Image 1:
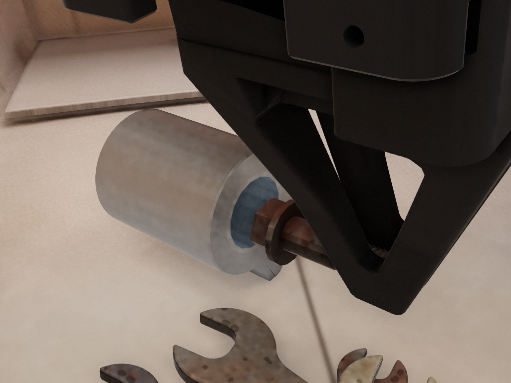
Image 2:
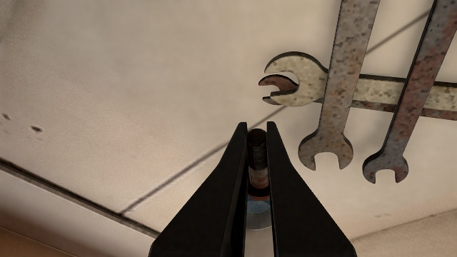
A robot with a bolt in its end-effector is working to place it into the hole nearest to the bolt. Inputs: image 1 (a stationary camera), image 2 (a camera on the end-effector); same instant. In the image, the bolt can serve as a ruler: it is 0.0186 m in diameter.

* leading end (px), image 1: [265, 223]
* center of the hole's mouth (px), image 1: [255, 212]
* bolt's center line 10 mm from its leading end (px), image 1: [294, 234]
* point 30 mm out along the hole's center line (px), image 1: [341, 248]
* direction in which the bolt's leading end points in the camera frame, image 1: [-0.78, -0.28, 0.56]
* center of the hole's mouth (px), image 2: [254, 194]
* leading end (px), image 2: [260, 189]
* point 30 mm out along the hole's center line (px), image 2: [251, 160]
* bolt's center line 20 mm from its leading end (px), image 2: [259, 167]
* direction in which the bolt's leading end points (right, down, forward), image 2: [0.11, 0.64, 0.76]
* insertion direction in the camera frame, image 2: [0.09, 0.65, 0.75]
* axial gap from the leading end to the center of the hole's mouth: 0.0071 m
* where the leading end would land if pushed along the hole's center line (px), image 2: [261, 196]
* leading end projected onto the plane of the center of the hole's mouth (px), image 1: [246, 215]
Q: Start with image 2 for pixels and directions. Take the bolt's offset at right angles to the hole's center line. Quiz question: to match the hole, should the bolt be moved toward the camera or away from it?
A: Away from it
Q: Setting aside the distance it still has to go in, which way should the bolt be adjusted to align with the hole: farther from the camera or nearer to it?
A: Farther
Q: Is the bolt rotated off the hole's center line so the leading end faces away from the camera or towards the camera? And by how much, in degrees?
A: 1° away
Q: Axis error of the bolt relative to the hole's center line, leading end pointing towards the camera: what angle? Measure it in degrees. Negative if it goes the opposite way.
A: -1
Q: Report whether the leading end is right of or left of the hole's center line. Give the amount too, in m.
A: 0.0036 m right
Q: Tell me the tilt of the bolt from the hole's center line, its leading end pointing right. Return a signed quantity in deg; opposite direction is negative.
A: 1
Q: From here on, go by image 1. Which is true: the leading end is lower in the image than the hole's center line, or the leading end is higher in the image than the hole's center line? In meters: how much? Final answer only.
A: 0.0018 m lower
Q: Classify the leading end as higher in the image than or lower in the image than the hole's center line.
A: lower
